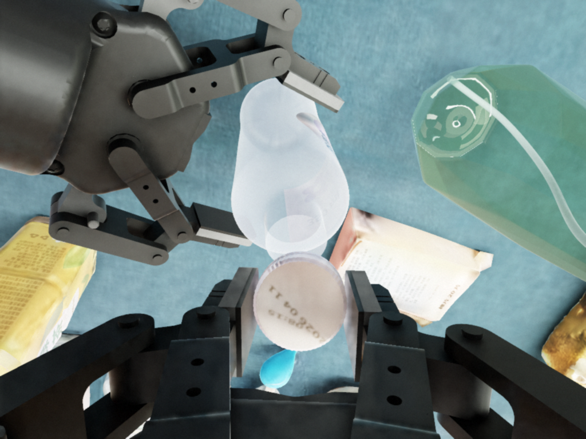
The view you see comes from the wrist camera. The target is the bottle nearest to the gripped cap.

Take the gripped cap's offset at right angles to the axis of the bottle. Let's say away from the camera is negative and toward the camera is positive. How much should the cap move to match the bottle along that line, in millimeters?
+11.7 mm
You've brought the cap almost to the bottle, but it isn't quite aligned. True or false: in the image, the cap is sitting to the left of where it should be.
True
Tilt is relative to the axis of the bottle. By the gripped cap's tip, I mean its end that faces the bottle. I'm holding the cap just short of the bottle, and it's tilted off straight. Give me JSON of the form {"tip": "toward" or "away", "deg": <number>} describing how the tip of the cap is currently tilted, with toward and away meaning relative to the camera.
{"tip": "away", "deg": 30.8}
